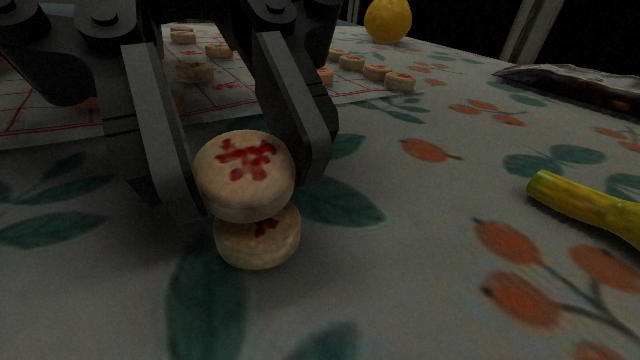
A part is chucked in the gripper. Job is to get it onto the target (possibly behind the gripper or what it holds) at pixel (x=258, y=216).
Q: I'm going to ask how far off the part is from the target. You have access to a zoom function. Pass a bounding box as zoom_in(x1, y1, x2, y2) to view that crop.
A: zoom_in(170, 110, 340, 280)
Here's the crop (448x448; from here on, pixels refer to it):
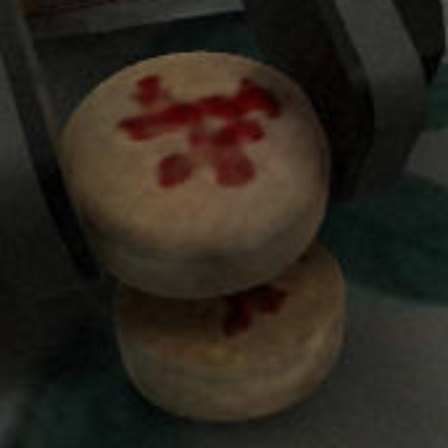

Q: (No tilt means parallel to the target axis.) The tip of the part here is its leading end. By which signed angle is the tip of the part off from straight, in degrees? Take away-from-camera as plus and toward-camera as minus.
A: +17°

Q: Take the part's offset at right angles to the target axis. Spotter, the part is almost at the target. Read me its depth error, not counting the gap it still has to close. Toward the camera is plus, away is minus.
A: -1.6 mm

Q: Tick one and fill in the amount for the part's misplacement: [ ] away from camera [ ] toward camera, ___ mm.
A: Away from camera, 1.6 mm

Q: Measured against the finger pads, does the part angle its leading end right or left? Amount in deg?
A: 0 degrees

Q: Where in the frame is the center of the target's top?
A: (232, 279)

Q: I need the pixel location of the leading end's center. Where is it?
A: (205, 197)

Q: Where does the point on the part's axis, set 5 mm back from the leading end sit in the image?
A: (201, 167)

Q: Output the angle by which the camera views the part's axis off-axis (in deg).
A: 37 degrees

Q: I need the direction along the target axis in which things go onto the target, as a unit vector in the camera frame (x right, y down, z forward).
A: [-0.09, 0.82, 0.57]

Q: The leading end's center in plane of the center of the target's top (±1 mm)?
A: no

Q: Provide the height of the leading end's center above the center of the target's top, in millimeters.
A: 10.0 mm

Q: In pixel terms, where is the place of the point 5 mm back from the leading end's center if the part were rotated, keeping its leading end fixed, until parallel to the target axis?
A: (202, 156)

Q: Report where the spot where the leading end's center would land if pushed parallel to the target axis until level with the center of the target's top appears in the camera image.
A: (211, 271)
